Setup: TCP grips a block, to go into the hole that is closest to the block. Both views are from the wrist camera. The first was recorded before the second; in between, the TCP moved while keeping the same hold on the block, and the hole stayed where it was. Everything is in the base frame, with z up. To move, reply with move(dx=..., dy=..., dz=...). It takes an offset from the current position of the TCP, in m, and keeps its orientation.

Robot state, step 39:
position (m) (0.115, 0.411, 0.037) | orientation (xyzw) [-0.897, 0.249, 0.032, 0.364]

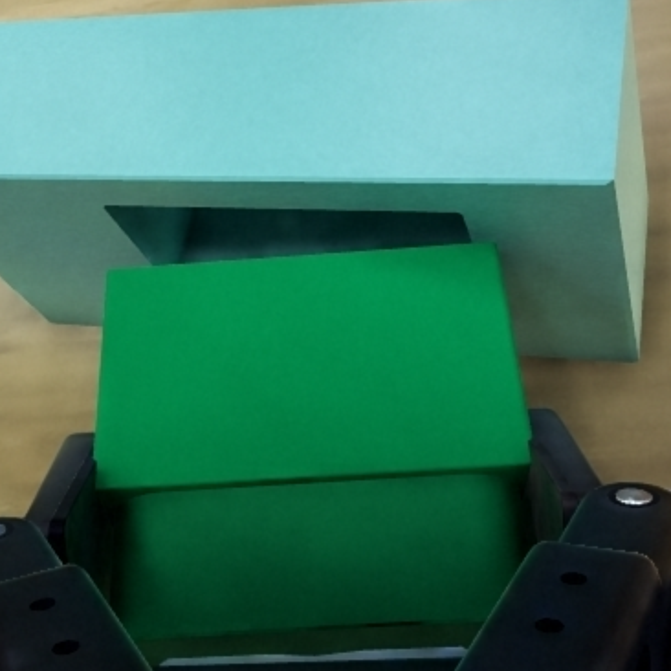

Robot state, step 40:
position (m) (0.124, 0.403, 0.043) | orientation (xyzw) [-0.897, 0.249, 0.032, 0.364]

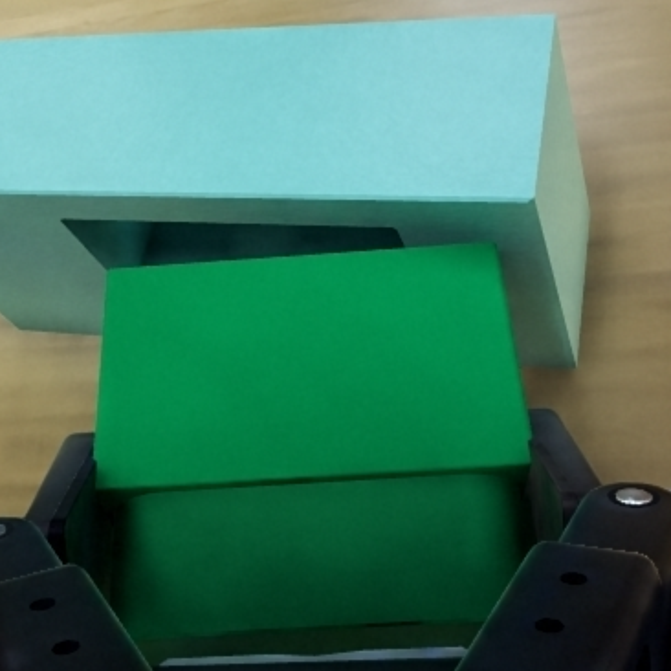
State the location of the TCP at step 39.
(0.115, 0.411, 0.037)
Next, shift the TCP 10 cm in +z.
move(dx=0.000, dy=0.000, dz=0.100)
